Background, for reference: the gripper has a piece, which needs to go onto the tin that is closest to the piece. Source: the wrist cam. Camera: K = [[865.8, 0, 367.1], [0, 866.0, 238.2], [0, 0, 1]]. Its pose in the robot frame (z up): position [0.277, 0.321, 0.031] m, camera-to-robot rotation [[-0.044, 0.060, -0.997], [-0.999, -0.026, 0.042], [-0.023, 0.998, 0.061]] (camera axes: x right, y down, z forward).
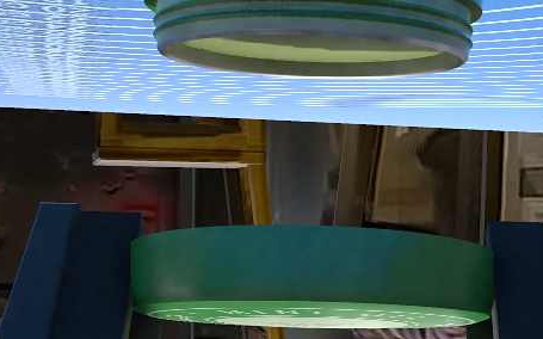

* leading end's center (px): (314, 253)
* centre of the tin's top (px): (314, 60)
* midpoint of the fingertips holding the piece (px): (316, 250)
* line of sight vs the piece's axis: 82.3 deg
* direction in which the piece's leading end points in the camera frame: [0.02, -0.99, 0.15]
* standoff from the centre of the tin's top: 25 mm
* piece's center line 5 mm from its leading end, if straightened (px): (313, 291)
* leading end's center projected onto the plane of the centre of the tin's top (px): (318, 55)

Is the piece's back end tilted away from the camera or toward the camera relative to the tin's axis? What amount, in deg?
12.2 deg toward

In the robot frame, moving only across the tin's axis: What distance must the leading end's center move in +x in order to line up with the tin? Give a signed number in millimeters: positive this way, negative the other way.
-5

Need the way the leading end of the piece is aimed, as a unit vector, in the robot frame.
[-0.21, 0.01, -0.98]

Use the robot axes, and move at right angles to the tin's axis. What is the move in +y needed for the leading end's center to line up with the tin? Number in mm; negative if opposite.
+1

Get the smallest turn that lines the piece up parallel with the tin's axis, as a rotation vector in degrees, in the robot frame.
[-1, -12, 0]

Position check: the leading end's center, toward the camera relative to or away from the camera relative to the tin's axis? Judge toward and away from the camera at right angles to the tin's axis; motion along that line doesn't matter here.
toward

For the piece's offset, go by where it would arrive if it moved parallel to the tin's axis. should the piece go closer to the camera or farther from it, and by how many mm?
farther from the camera, 5 mm

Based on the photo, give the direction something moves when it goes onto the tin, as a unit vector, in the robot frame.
[0.00, 0.00, -1.00]

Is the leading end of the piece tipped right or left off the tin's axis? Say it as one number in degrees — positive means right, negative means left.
+0.6
